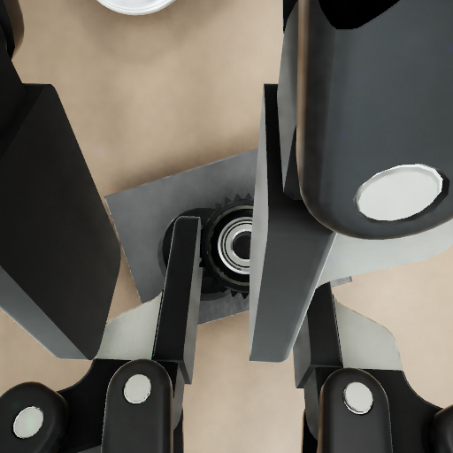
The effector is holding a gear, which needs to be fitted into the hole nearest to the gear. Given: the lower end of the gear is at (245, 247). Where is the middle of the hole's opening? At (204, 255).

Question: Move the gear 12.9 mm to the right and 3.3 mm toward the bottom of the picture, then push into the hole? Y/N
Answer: No. That move goes the wrong way. Tilt the gear's rear end 14.2° toward the bottom of the picture, pivoting on its leading end. Move the gear 12.9 mm to the left and 3.3 mm toward the bottom of the picture. Then guide it straight in.

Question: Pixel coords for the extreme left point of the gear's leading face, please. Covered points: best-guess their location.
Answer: (198, 247)

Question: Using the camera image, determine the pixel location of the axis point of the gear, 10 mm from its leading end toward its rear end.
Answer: (246, 245)

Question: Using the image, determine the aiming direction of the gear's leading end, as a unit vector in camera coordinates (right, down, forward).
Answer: [0.03, 0.12, 0.99]

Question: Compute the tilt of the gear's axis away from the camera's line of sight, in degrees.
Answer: 3.6

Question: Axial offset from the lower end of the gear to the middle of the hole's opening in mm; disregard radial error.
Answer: Unclear from nearly end-on: roughly 0 to 9 mm. A side view would settle it.

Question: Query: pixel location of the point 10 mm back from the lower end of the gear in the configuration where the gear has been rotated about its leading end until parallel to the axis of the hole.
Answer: (246, 254)

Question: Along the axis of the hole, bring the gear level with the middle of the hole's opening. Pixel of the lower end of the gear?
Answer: (245, 244)
